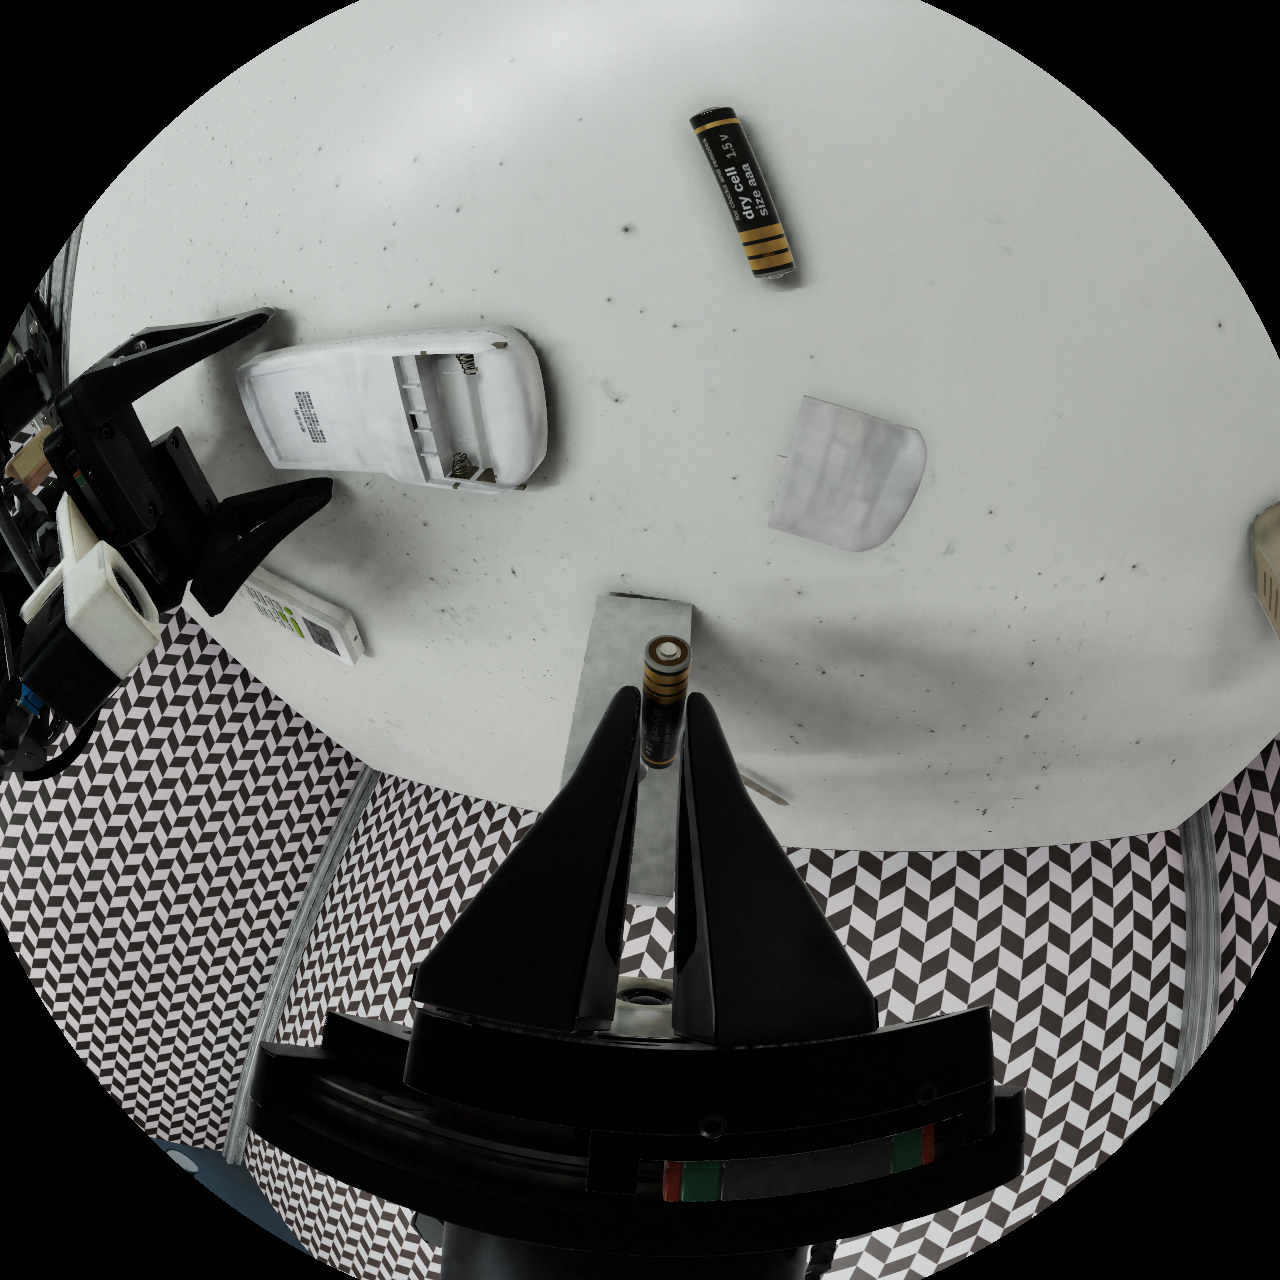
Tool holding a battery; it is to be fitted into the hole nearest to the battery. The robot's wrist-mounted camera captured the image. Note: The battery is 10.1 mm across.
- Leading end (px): x=658, y=755
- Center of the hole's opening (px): x=628, y=768
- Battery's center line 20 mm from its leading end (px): x=662, y=714
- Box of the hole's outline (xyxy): [608, 750, 647, 786]
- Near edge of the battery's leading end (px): x=657, y=771
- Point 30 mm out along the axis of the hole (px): x=628, y=725
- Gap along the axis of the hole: 18 mm
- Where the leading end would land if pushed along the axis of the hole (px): x=655, y=778

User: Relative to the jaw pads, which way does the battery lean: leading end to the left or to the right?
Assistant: Left

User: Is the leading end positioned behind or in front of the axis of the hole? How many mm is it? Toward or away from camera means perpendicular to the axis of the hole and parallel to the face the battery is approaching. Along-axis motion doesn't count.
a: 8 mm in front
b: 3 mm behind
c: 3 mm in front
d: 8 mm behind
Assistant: c

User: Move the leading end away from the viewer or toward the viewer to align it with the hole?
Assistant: Away

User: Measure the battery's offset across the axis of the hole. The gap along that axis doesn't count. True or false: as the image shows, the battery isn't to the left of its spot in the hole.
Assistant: True

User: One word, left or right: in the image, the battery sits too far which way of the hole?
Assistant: right

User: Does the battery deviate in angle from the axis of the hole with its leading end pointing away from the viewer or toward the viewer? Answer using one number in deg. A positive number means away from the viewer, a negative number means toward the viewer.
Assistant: -8

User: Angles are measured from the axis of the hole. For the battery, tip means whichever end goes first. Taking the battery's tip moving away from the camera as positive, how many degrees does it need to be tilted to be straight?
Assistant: 8°
